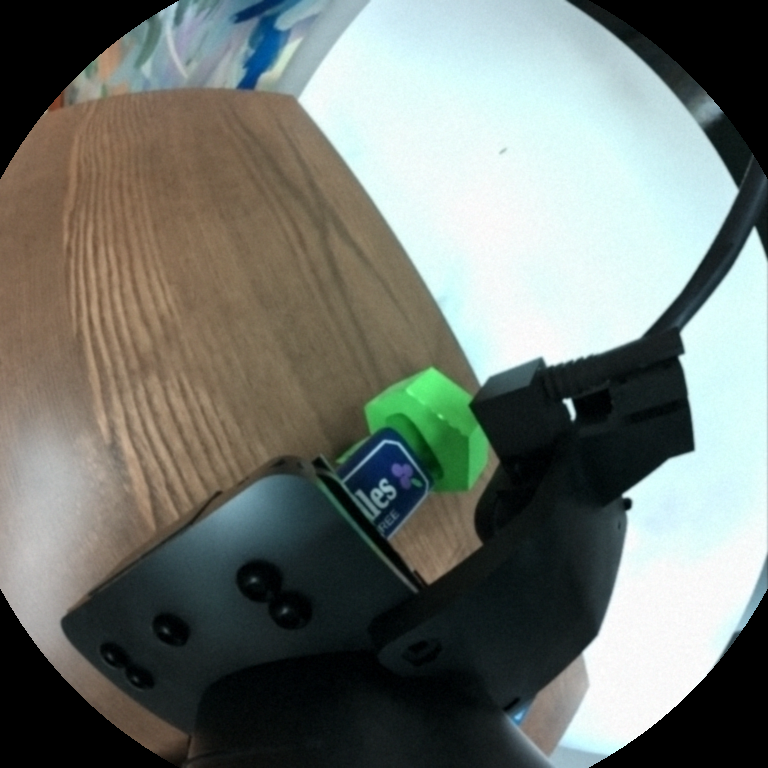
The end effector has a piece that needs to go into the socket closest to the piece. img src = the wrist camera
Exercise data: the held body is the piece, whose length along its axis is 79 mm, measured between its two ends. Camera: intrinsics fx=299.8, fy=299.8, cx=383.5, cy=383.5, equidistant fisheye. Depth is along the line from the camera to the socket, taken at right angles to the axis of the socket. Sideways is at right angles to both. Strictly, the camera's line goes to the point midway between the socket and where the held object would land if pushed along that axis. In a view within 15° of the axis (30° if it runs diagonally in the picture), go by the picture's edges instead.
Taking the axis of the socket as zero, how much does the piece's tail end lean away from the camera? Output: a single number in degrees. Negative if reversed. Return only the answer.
8
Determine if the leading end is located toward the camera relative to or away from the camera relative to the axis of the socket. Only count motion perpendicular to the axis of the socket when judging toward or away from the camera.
Away
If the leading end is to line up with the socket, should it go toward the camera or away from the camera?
Toward
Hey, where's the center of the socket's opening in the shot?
[414, 448]
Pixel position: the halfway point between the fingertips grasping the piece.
[309, 543]
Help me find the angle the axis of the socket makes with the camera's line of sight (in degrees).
54 deg
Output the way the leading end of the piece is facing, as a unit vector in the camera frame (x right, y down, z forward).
[0.64, -0.55, 0.54]
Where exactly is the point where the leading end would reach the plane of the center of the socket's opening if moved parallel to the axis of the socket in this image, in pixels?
[410, 453]
